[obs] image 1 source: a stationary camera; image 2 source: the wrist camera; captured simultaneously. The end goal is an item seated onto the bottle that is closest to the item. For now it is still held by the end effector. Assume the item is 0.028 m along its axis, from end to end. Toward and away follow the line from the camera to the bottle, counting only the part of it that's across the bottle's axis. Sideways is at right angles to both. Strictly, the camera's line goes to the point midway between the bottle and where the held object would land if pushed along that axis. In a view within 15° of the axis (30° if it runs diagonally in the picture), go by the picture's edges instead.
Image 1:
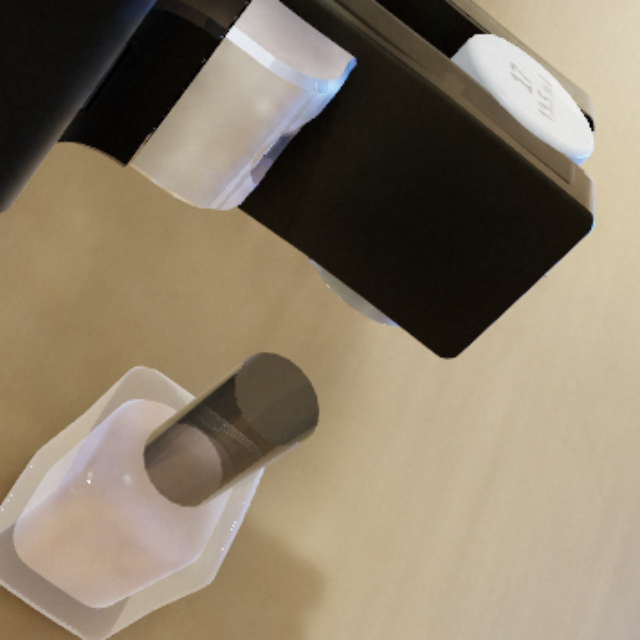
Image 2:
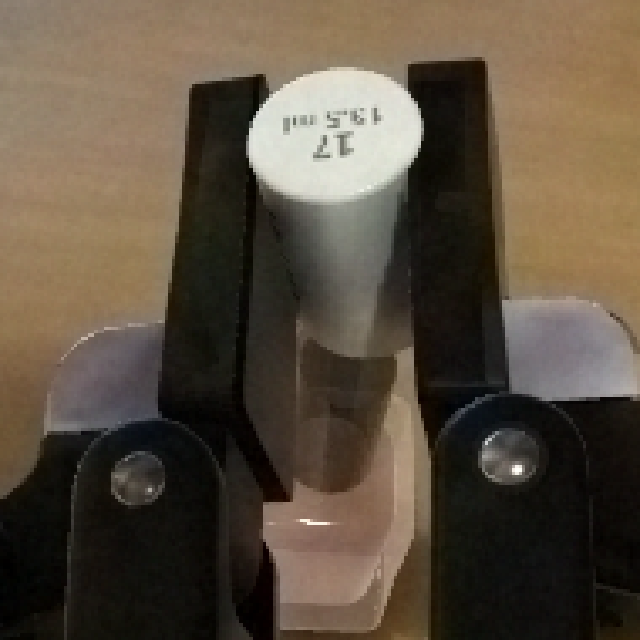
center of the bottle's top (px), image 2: [348, 364]
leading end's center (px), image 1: [360, 266]
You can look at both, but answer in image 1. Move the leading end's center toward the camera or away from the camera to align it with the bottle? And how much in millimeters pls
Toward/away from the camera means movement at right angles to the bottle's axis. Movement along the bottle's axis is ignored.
away, 2.3 mm
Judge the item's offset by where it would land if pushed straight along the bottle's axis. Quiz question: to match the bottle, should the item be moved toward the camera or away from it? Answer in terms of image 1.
Away from it
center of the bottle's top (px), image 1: [277, 398]
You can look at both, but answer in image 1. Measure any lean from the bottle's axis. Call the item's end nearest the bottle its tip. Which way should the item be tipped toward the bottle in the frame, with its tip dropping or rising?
rising
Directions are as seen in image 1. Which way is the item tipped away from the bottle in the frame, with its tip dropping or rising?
dropping
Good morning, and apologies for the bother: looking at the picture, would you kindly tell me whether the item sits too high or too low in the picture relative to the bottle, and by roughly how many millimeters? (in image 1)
Too high, by 6.9 mm
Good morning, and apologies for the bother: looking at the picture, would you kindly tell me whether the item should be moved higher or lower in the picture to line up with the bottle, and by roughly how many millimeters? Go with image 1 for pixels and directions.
Lower, by 6.9 mm
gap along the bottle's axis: 26.7 mm
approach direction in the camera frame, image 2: [-0.11, 0.57, 0.81]
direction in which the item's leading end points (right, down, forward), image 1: [-0.58, 0.58, 0.57]
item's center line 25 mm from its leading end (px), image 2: [337, 146]
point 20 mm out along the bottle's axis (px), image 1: [371, 332]
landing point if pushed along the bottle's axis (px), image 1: [235, 362]
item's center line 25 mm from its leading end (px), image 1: [518, 108]
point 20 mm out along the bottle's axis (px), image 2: [367, 275]
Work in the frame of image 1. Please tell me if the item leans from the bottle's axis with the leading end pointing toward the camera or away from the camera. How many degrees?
toward, 13°
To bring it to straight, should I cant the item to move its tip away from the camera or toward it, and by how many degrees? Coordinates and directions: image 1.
Tip away from the camera, 13°
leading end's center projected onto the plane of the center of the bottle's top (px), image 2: [344, 412]
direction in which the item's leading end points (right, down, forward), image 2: [0.14, 0.55, 0.82]
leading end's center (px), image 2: [371, 292]
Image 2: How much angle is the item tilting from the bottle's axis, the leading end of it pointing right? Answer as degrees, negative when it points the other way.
14
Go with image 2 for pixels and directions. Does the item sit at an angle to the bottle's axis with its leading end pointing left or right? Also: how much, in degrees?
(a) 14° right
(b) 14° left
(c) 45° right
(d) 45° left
a
